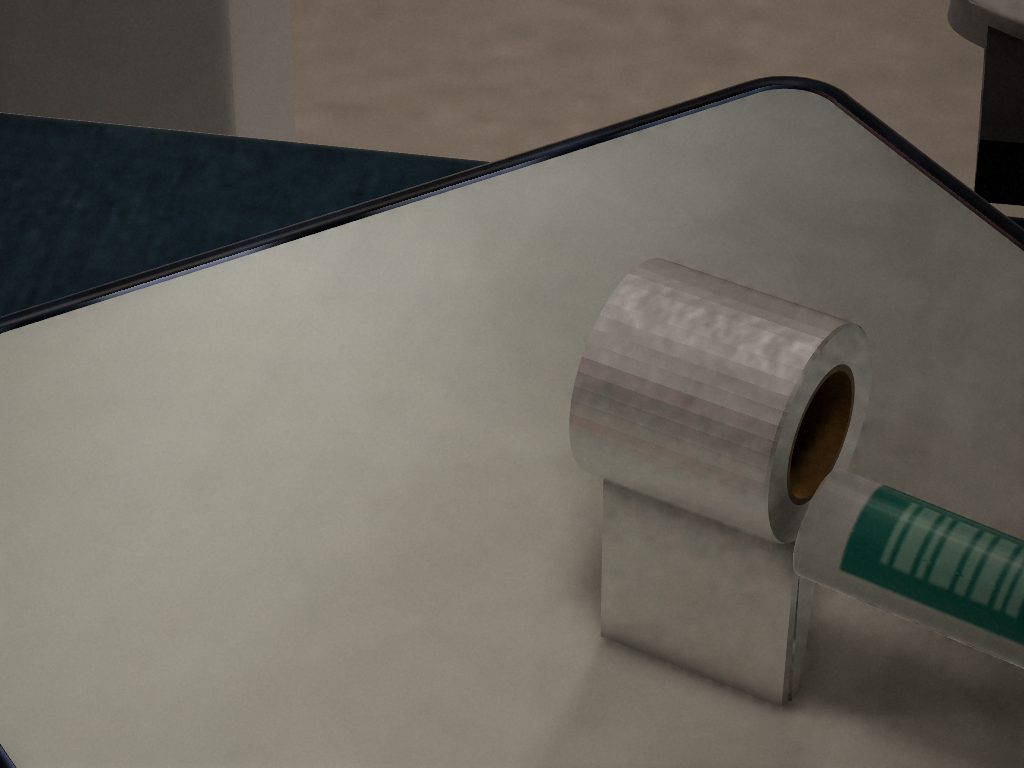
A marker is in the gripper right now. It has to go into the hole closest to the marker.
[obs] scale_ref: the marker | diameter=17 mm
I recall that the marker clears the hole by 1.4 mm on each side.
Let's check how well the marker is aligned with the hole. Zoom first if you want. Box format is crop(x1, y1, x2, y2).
crop(604, 300, 1024, 720)
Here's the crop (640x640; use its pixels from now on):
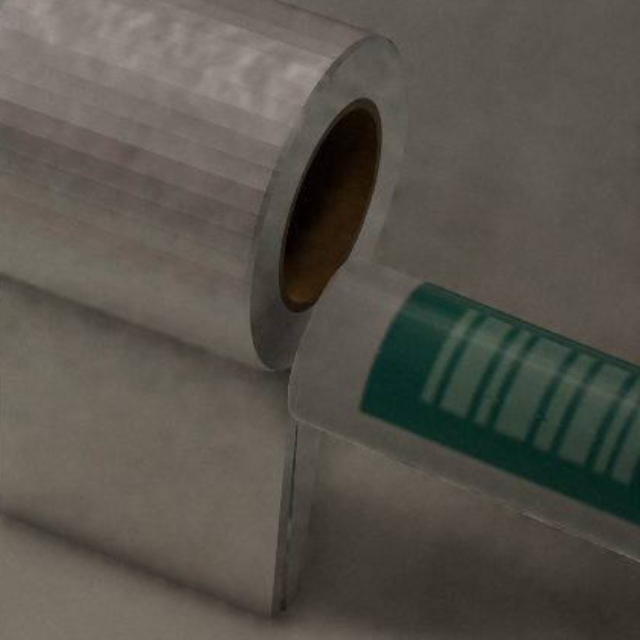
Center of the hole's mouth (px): (331, 205)
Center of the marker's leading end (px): (325, 336)
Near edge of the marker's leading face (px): (302, 329)
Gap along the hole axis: 3 mm
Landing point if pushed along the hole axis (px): (293, 324)
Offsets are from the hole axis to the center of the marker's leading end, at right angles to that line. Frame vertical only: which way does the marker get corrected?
Toward the top
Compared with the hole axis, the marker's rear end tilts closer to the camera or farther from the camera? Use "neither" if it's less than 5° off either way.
neither
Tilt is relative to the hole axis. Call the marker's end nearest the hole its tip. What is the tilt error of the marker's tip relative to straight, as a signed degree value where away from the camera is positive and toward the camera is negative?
-3.4°
